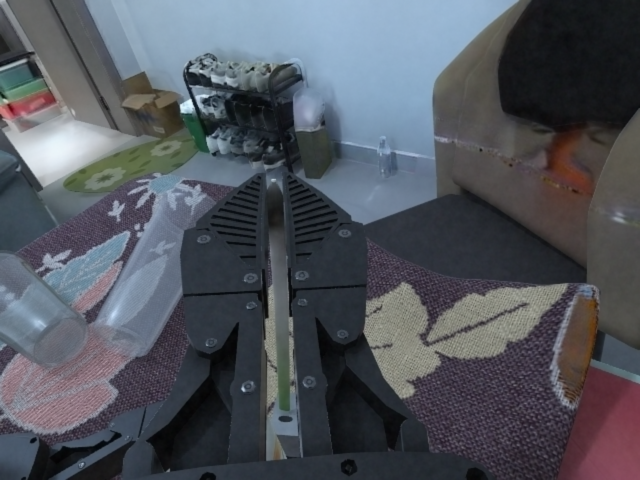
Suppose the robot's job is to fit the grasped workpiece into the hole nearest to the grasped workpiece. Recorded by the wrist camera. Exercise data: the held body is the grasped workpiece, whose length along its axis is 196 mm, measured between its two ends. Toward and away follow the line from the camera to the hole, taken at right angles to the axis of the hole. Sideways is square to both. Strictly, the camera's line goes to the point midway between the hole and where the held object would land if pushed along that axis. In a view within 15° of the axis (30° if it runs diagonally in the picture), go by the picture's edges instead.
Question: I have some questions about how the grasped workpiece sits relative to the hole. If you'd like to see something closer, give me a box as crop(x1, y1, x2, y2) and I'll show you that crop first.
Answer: crop(230, 350, 330, 450)
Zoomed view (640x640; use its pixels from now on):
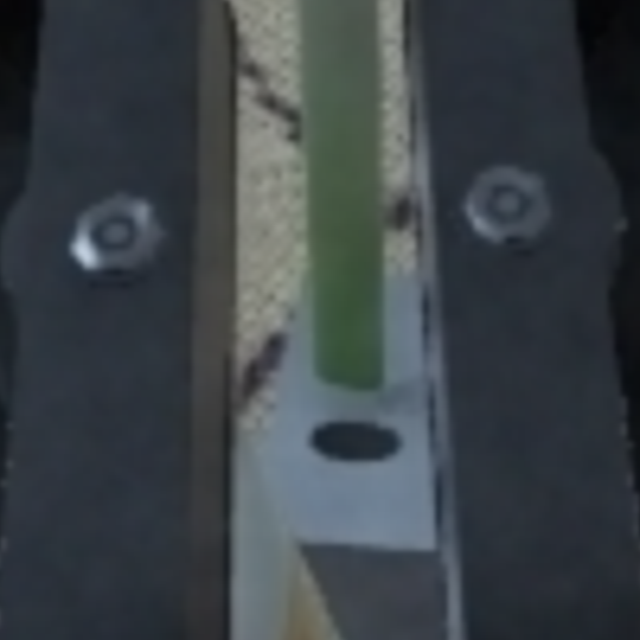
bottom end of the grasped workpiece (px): (348, 383)
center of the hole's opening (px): (355, 442)
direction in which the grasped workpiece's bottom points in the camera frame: [-0.03, 0.77, 0.63]
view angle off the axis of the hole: 29°
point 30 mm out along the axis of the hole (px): (294, 311)
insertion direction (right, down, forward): [0.16, 0.75, 0.64]
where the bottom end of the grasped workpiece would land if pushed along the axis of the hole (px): (350, 387)
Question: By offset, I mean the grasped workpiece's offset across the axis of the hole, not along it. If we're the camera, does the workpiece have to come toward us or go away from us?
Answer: toward us
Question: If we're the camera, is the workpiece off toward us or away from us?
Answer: away from us
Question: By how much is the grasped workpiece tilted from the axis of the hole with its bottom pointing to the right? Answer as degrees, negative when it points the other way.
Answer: -11
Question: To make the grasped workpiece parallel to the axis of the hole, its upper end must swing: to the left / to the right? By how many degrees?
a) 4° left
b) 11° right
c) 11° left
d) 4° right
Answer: c
